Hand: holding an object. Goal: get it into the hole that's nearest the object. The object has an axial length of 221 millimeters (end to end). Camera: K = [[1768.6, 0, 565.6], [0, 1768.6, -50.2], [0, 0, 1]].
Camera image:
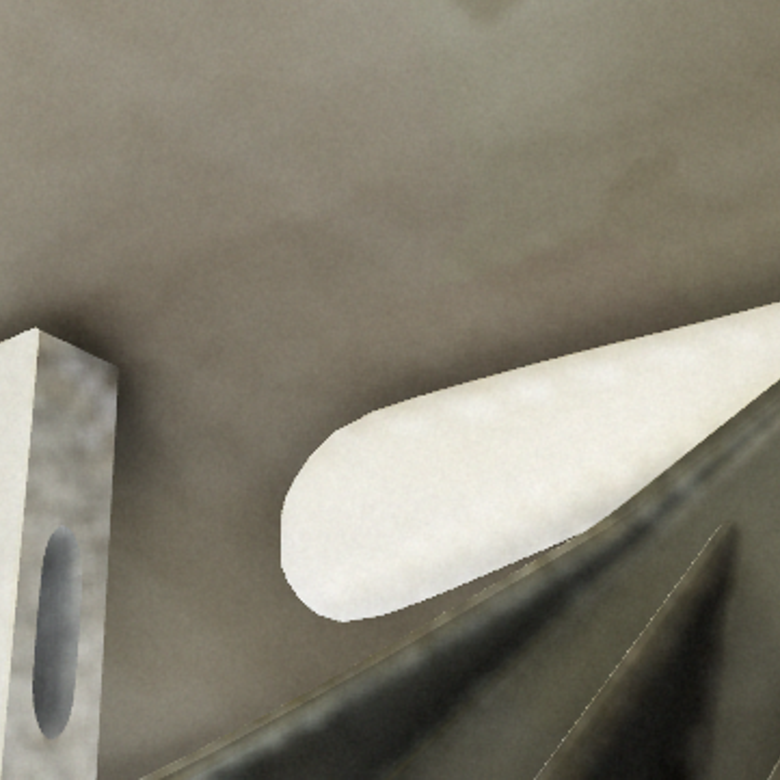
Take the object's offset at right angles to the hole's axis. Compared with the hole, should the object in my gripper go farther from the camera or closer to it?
It should go closer to the camera.
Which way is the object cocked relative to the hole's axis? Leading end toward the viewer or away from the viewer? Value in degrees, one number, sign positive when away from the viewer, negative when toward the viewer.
2
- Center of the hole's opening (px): (58,628)
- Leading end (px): (284,543)
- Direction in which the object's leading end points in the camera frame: [-0.83, 0.40, 0.38]
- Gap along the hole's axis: 22.0 mm
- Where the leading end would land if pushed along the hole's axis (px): (124,601)
